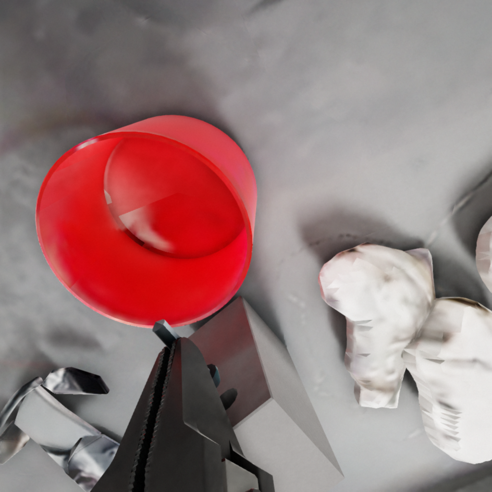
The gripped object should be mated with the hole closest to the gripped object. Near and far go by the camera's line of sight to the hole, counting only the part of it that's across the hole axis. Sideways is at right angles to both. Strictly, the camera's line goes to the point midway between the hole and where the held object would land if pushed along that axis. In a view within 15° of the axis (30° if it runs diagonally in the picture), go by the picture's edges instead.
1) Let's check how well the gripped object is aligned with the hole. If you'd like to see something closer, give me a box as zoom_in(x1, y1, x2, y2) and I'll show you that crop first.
zoom_in(110, 300, 260, 450)
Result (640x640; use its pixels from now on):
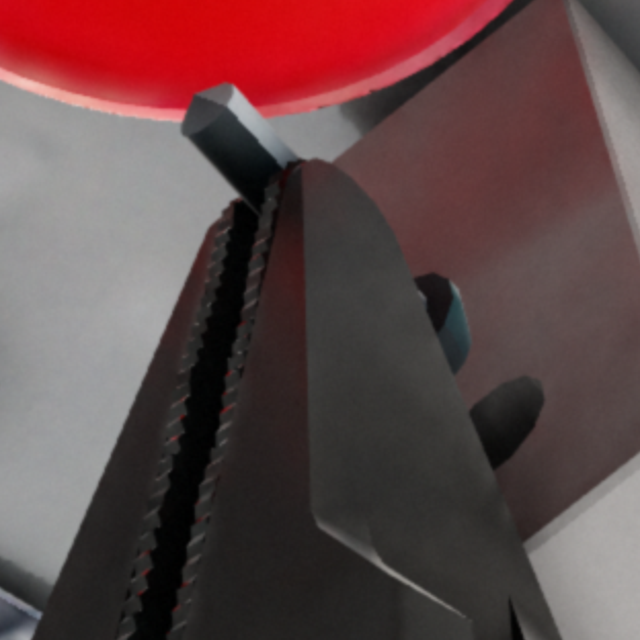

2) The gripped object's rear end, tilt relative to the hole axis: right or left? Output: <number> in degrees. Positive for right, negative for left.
1

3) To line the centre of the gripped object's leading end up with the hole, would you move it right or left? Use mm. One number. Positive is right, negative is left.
0

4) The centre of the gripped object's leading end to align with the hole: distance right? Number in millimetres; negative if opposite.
0

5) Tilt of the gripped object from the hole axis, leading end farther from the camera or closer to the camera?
Farther

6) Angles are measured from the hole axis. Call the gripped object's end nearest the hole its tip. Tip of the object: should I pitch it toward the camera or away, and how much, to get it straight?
Toward, 5°

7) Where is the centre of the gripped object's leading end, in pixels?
(441, 365)

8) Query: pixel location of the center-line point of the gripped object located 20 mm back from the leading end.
(223, 126)

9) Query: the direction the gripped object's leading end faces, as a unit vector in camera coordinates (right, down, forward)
[0.58, 0.75, 0.31]

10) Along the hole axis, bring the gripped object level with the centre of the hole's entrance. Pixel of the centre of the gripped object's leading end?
(498, 425)
